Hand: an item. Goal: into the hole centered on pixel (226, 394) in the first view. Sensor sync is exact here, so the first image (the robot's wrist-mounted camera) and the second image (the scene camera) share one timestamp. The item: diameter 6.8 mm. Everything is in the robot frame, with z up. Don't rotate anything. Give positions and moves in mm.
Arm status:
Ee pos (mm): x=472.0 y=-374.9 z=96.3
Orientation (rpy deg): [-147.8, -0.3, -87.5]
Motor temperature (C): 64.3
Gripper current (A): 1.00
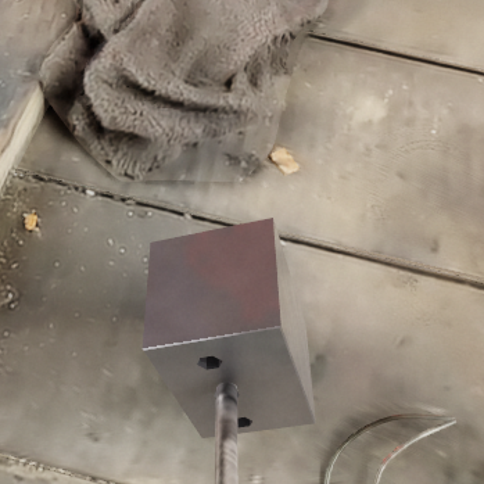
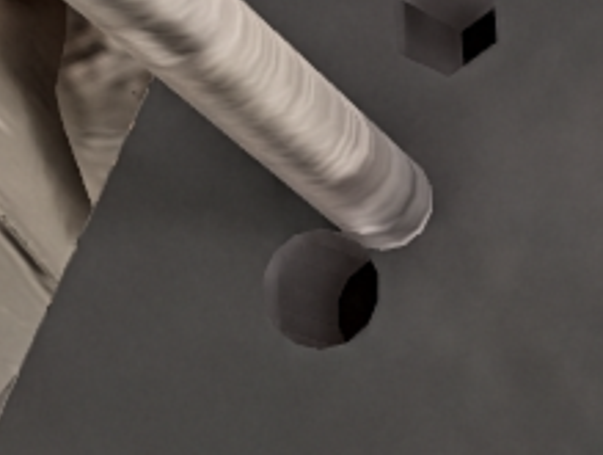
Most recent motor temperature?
64.3 C
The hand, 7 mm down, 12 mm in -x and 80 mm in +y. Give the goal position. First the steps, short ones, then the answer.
Now at x=472.0 y=-374.9 z=96.3
Move by x=-12.0 y=80.0 z=-7.0
x: 472.0 - 12.0 = 460.0
y: -374.9 + 80.0 = -294.9
z: 96.3 - 7.0 = 89.3
Final answer: x=460.0 y=-294.9 z=89.3
